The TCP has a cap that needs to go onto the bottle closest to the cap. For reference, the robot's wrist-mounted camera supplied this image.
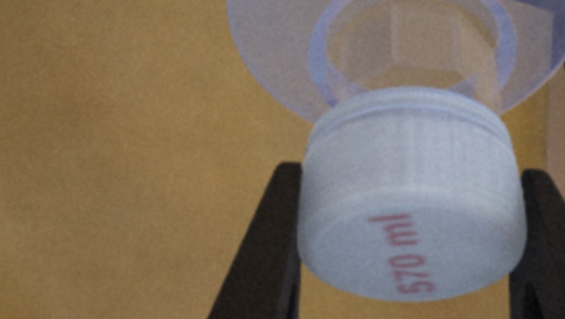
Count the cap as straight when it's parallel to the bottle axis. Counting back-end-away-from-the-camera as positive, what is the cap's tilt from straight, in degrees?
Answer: 8 degrees
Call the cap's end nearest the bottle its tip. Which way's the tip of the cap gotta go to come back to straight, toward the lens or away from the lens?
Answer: Away
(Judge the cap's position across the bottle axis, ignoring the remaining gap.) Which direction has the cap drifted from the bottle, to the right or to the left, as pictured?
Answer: It has drifted to the left.
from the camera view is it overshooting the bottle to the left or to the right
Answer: to the left
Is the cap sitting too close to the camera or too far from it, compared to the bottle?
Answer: Too far
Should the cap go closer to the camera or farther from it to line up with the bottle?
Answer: Closer
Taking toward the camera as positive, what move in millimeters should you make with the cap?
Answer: 2.1 mm
